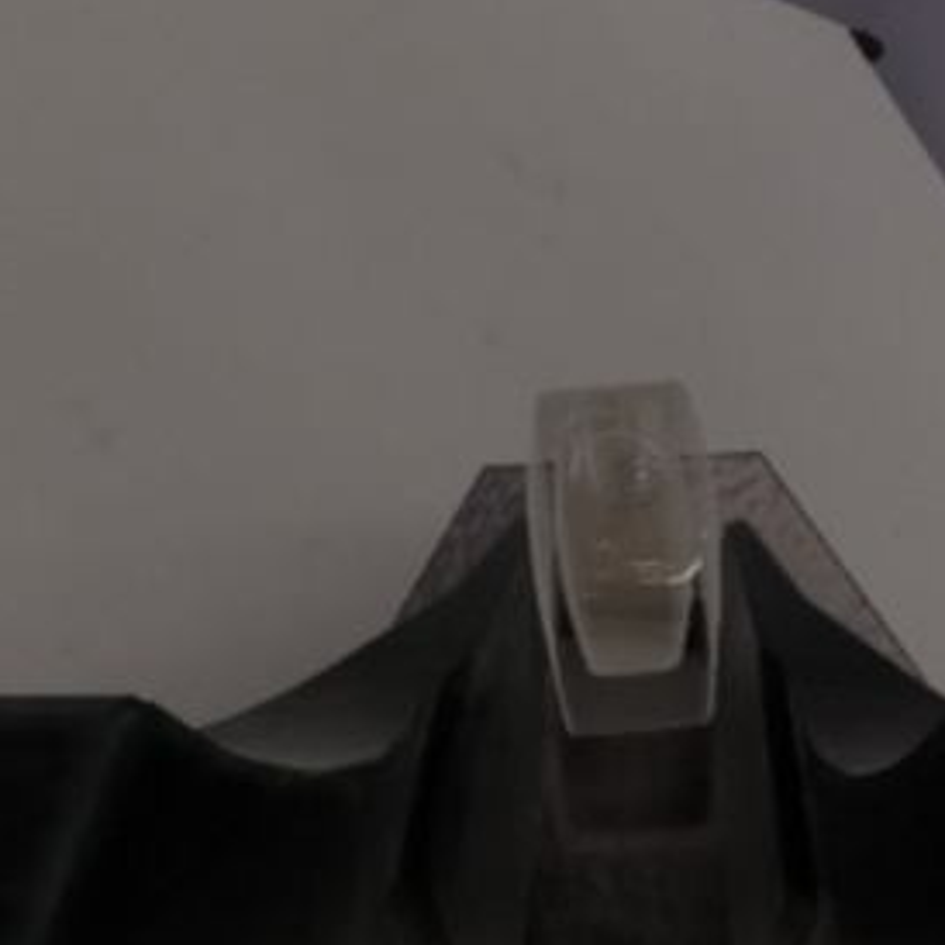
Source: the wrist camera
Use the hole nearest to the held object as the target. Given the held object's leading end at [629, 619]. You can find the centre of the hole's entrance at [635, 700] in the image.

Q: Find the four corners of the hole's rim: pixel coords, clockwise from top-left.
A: [552, 584], [705, 576], [724, 823], [560, 834]
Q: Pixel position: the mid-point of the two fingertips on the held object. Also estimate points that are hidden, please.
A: [629, 502]
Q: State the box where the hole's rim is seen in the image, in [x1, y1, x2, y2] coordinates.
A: [552, 576, 724, 834]
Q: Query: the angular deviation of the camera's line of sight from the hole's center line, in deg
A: 7°
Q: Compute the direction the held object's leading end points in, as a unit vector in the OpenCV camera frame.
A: [0.02, 0.54, 0.84]
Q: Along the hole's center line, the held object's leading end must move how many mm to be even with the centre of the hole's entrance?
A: Can't tell exactly from nearly end-on: probably 0 to 11 mm. A side view would help.
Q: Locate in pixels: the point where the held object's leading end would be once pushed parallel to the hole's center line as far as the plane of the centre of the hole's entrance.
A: [630, 625]
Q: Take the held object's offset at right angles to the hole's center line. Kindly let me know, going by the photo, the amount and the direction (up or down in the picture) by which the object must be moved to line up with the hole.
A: Down, 10.5 mm
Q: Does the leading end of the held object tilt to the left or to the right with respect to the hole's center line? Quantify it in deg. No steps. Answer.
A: Right, 2°
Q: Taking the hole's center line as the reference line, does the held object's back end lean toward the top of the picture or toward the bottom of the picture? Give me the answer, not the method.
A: Up
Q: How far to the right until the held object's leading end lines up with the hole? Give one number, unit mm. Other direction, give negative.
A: 0.8
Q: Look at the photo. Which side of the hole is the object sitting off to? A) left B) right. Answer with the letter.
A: A
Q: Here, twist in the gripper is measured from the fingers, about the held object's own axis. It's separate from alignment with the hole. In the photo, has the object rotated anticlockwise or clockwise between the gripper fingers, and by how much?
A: It has rotated 6° anticlockwise between the fingers.
